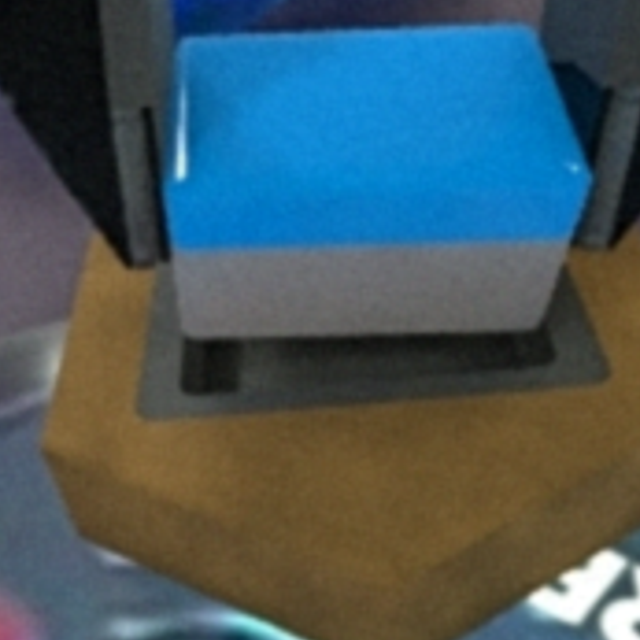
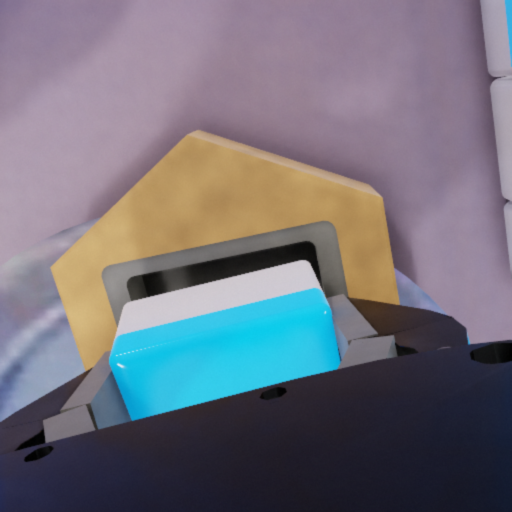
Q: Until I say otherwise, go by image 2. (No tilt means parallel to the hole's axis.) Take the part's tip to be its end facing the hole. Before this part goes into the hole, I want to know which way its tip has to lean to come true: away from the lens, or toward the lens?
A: Away from the lens
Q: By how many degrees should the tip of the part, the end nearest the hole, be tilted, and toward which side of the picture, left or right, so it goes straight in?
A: 8° to the right
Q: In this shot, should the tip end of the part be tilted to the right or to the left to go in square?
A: It should be tilted to the right.
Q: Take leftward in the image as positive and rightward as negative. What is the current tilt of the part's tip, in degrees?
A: 8°
